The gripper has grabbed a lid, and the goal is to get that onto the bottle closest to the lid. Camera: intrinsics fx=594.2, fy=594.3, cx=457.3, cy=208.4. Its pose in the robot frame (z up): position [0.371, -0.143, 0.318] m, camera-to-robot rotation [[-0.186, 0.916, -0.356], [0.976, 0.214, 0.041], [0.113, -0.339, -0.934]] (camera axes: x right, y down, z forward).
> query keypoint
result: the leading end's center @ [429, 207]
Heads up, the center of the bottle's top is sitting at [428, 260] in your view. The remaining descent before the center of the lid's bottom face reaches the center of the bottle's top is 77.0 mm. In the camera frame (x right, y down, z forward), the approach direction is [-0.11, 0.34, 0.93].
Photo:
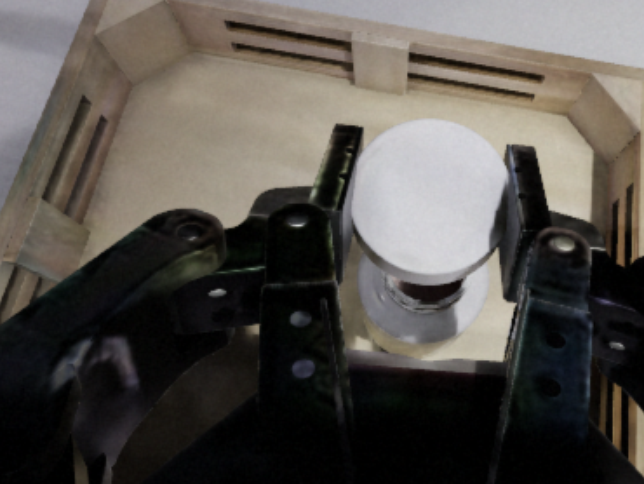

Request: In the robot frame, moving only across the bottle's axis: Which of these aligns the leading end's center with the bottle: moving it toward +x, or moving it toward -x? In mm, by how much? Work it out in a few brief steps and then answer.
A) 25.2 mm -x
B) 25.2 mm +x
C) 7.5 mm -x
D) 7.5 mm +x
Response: Move to the right ≈ 5.1 mm, along [-0.19, 0.98, 0.00]
Move toward the bottom of the picture ≈ -6.7 mm, along [0.98, 0.19, 0.00]
x: 5.1 × -0.19 + -6.7 × 0.98 = -7.5 mm
Answer: C
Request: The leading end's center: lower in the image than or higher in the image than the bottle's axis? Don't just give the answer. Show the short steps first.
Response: Leading end at [429, 207], bottle at [428, 260]
Gap along the axis ≈ 77.0 mm
Pushed straight on, it lands at [415, 277]
Its miss has a component of 17.2 px toward the bottom of the picture
Scale that way ≈ 2.57 px/mm
Offset = 17.2 / 2.57 = 6.7 mm
Answer: lower
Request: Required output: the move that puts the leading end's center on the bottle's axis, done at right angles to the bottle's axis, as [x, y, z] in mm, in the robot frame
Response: [-7.5, 3.8, 0.0]
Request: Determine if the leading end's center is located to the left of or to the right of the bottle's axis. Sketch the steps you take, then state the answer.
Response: Leading end at [429, 207], bottle at [428, 260]
Gap along the axis ≈ 77.0 mm
Pushed straight on, it lands at [415, 277]
Its miss has a component of 13.4 px to the left
Scale that way ≈ 2.64 px/mm
Offset = 13.4 / 2.64 = 5.1 mm
Answer: left
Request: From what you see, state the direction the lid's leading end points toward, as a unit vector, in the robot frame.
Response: [-0.03, 0.00, -1.00]
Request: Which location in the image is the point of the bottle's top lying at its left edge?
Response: [382, 259]
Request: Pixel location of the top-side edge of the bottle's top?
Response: [429, 217]
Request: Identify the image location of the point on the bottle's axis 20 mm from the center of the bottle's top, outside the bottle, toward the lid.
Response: [432, 245]
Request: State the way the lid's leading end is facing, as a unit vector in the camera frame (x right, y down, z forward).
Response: [-0.11, 0.31, 0.94]
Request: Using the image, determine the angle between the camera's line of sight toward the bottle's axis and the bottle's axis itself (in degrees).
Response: 15
